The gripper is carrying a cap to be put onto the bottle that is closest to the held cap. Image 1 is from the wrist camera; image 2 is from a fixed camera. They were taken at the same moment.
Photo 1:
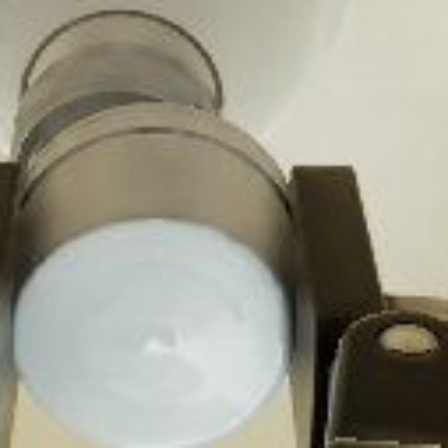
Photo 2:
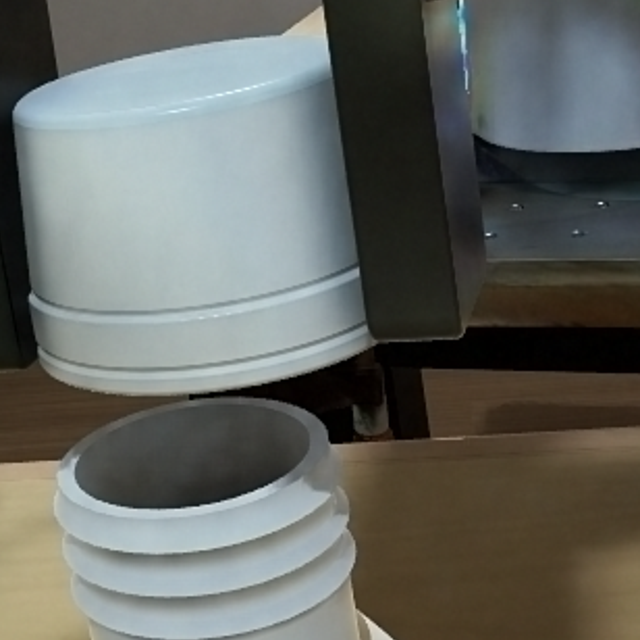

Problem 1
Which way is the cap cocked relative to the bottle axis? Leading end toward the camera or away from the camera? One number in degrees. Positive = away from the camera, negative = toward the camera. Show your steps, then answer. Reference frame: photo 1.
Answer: Leading end at (155, 232)
20 mm back along its center line: (153, 326)
If it were straight, that would be at (153, 333)
The difference has a component of 7.5 px toward the camera
At about 7.85 px/mm, that's 7.5 / 7.85 = 1.0 mm
Its back end leans asin(1.0 / 20) = 3° that way, so its leading end points away from the camera
Final answer: +3

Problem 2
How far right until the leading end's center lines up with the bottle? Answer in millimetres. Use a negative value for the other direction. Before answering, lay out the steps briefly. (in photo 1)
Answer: Leading end at (155, 232), bottle at (117, 183)
Gap along the axis ≈ 11.9 mm
Pushed straight on, it lands at (156, 180)
Its miss has a component of 38.8 px right
Scale that way ≈ 8.28 px/mm
Offset = 38.8 / 8.28 = 4.7 mm
Final answer: -4.7
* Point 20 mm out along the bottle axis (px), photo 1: (111, 275)
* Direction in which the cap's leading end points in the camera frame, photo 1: [0.01, -0.51, 0.86]
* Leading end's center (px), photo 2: (220, 328)
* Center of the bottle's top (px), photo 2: (190, 453)
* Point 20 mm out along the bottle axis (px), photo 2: (152, 249)
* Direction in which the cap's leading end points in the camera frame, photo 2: [0.20, 0.95, 0.26]
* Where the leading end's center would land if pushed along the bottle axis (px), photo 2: (241, 449)

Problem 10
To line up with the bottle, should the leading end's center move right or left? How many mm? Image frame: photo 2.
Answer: Left, 4.7 mm

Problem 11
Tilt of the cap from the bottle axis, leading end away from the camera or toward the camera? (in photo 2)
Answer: Toward

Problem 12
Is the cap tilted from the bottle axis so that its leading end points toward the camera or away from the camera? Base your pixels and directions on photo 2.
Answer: Toward
